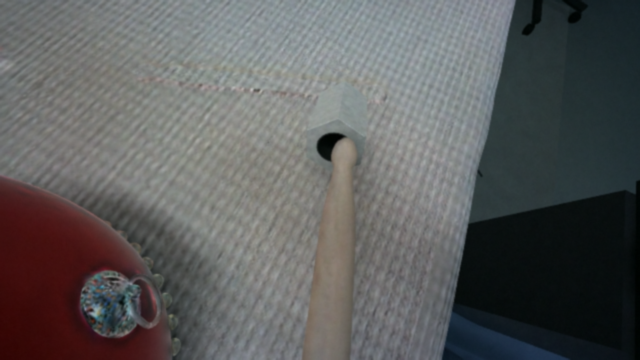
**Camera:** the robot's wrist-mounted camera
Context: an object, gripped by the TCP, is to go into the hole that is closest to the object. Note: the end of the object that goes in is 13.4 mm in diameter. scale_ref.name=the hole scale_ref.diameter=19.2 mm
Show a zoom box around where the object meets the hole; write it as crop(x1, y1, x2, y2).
crop(290, 80, 430, 220)
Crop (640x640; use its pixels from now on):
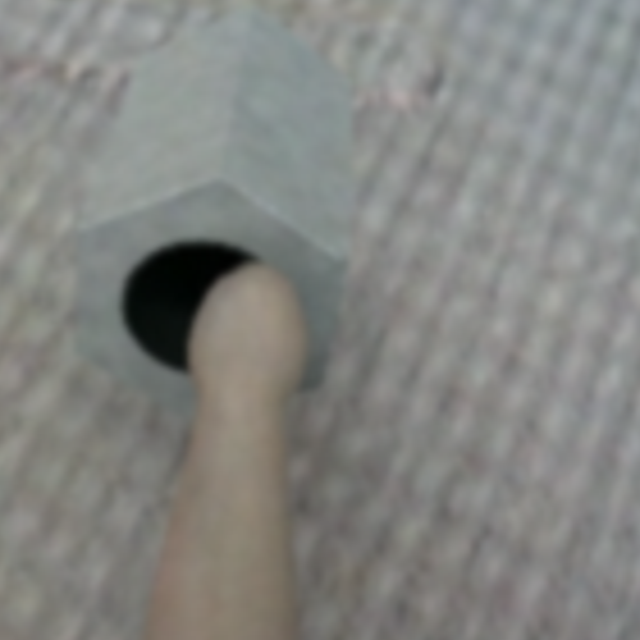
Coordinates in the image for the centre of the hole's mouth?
(204, 312)
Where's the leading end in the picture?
(257, 275)
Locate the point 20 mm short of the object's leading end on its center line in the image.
(243, 413)
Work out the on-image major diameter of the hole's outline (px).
157
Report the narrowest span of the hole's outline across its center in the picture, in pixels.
126
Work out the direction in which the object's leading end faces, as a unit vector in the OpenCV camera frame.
[0.13, -0.83, 0.53]
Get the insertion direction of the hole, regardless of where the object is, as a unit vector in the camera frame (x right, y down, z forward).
[0.15, -0.68, 0.72]
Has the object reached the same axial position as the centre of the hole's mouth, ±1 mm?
Yes
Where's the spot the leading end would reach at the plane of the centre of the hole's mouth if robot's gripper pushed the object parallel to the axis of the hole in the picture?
(257, 273)
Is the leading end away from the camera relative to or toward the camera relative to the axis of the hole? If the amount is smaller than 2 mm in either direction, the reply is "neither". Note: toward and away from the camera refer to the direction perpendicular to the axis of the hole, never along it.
Toward
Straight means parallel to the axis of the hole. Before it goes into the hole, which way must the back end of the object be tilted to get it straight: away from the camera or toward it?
The back end must be tilted 14° toward the camera.
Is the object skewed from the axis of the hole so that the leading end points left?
Yes
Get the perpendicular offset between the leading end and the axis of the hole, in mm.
8.7
